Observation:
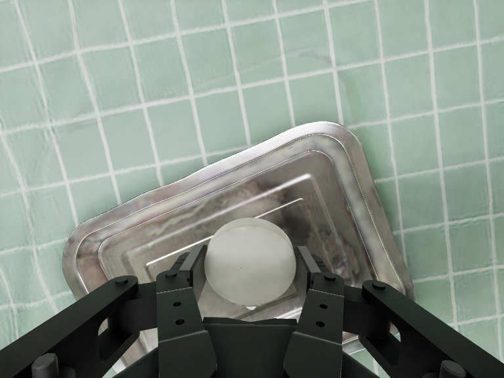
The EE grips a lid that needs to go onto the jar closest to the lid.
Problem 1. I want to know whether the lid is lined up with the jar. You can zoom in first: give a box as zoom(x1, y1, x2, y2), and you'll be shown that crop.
zoom(150, 130, 380, 360)
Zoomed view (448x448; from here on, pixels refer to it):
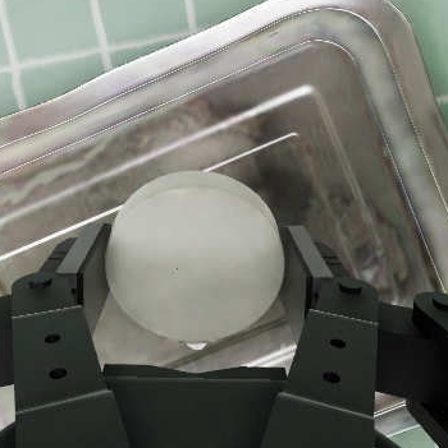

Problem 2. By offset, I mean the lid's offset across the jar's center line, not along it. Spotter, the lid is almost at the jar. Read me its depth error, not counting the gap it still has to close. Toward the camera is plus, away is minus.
+18 mm

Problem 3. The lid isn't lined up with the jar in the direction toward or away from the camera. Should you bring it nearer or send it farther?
Farther

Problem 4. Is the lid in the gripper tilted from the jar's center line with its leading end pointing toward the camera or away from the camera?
Toward

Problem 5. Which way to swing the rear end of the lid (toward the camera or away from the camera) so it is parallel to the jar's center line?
Toward

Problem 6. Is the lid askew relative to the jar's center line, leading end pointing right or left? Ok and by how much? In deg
Right, 1.2°

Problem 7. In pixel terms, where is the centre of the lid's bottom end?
[195, 247]

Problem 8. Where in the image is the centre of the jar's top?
[193, 282]

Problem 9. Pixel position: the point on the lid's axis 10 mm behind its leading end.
[194, 266]

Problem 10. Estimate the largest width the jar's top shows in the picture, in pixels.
133 px

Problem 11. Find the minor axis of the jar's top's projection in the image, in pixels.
124 px

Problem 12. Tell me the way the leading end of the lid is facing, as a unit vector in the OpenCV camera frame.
[0.00, -0.30, 0.95]

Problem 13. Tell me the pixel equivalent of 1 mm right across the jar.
2.9

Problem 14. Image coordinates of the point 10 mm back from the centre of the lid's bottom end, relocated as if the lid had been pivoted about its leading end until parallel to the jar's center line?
[195, 260]

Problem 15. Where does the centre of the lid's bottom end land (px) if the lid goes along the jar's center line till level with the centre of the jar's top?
[194, 232]
